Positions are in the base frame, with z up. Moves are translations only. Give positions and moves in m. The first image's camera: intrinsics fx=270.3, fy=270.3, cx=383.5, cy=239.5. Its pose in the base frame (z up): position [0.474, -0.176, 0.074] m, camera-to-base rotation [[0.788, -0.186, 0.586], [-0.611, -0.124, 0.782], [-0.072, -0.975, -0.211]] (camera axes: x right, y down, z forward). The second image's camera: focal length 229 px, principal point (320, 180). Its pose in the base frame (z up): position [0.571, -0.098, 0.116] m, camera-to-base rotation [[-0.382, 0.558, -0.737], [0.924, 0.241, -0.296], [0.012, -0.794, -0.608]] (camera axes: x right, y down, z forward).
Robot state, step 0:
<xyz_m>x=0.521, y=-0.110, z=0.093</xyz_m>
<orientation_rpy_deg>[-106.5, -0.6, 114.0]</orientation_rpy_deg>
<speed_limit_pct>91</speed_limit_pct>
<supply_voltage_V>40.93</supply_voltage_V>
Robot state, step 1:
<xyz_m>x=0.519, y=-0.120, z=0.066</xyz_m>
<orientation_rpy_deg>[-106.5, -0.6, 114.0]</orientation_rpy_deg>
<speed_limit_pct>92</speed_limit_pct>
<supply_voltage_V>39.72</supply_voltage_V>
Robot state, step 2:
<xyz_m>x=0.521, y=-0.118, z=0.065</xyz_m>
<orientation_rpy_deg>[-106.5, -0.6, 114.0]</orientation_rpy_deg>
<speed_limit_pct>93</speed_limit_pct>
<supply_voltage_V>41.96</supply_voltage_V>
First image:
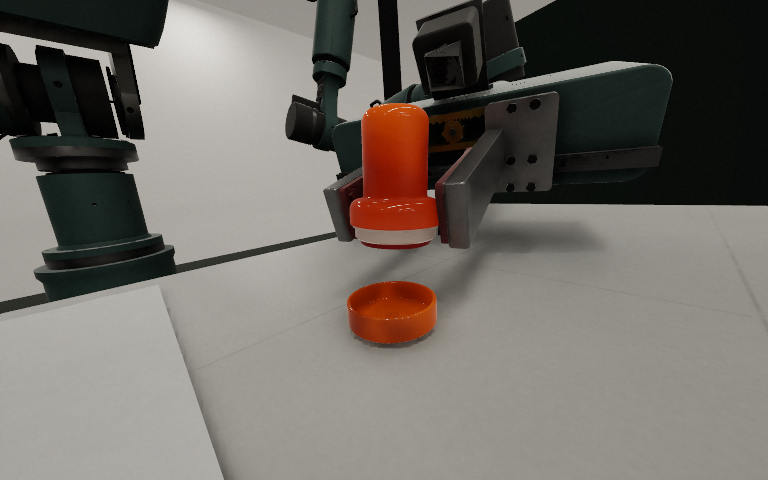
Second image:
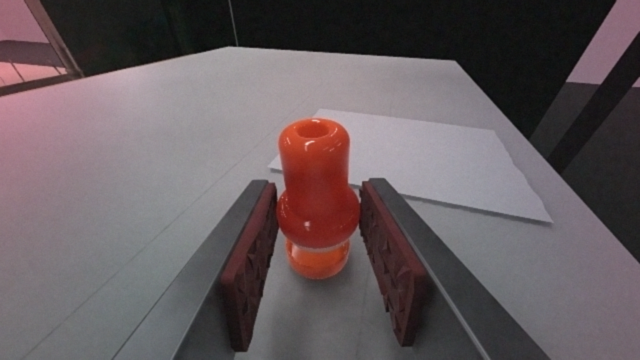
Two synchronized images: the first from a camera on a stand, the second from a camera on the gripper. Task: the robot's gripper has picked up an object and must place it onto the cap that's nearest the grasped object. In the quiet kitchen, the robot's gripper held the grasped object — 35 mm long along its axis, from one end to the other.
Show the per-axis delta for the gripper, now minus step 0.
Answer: x=0.000, y=-0.008, z=-0.028
